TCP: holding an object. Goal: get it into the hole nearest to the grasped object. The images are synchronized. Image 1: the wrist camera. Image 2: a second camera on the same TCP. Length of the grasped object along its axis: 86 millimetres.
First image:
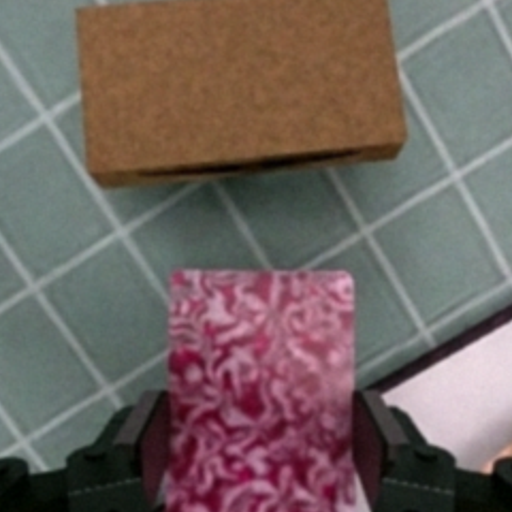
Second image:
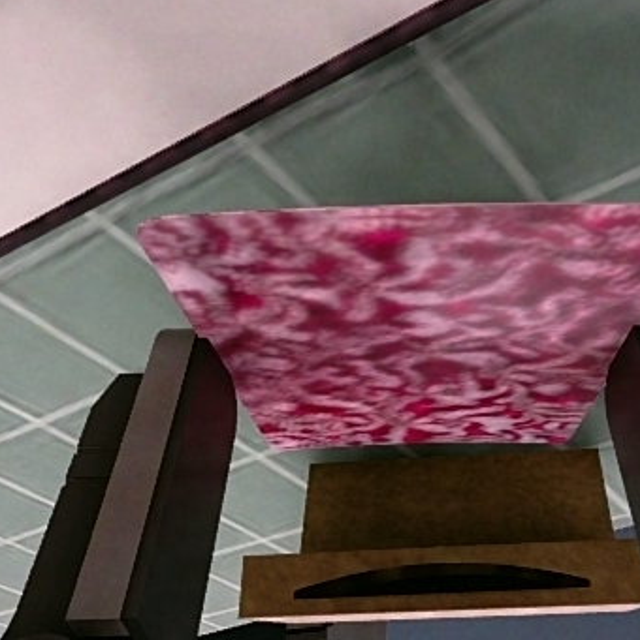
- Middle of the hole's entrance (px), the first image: (250, 166)
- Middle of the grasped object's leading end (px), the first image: (261, 270)
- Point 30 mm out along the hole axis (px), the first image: (262, 273)
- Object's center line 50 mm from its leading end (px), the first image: (261, 434)
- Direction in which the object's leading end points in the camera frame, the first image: [0.00, -1.00, 0.09]
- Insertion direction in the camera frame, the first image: [-0.11, -0.99, 0.12]
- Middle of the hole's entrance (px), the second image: (439, 578)
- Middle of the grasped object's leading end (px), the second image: (420, 444)
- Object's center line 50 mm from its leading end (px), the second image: (420, 347)
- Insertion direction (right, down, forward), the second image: [0.12, 0.51, 0.85]
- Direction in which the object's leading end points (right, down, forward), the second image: [0.00, 0.55, 0.83]
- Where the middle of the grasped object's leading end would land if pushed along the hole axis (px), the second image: (432, 469)
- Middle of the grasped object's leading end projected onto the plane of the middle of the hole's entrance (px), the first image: (253, 193)
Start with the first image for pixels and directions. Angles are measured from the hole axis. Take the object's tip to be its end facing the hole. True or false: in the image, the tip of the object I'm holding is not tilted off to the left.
True
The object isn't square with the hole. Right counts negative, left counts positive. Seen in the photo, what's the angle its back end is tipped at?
6°
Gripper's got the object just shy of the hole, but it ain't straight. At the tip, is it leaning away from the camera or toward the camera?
Toward
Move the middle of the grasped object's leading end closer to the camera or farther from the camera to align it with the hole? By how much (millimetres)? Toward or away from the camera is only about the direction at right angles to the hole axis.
Closer, 21.4 mm
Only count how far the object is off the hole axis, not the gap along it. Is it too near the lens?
No
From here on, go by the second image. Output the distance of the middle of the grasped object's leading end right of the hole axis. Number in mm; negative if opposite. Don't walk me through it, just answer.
-1.1
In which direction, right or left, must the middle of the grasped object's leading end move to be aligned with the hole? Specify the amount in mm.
Right, 1.1 mm
